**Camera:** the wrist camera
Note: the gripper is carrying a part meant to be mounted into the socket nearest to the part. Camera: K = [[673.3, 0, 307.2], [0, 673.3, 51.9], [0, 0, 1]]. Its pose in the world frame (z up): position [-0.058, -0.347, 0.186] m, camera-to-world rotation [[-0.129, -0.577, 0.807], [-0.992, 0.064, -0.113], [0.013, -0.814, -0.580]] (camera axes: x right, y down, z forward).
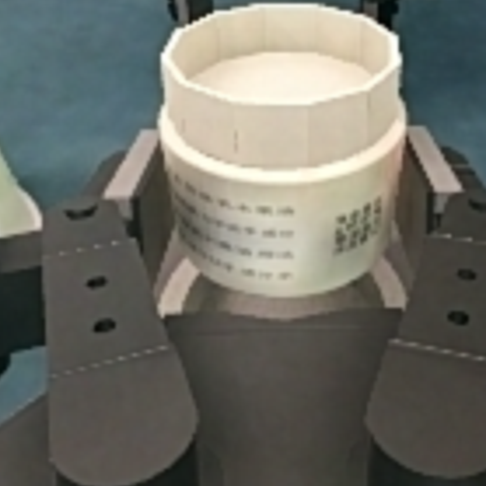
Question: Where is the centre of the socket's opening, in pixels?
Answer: [283, 313]
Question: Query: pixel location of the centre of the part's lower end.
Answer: [285, 220]
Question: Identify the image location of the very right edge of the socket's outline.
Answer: [386, 311]
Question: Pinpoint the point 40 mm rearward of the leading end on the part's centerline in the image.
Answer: [282, 64]
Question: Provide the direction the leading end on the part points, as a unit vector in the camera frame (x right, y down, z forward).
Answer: [0.00, 0.90, 0.43]
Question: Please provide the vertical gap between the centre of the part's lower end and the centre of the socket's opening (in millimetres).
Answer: 36.2 mm
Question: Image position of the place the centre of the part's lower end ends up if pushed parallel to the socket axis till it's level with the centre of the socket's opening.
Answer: [286, 314]
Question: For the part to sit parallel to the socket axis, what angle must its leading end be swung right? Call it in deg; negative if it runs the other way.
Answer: 0
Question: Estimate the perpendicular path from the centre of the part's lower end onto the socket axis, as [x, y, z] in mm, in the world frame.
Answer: [0.1, 0.6, 0.0]
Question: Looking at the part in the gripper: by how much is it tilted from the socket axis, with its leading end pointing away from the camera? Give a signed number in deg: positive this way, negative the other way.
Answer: -10
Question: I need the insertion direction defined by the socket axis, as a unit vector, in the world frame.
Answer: [0.00, 0.00, -1.00]
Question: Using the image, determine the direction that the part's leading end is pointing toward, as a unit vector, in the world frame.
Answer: [-0.18, 0.01, -0.98]
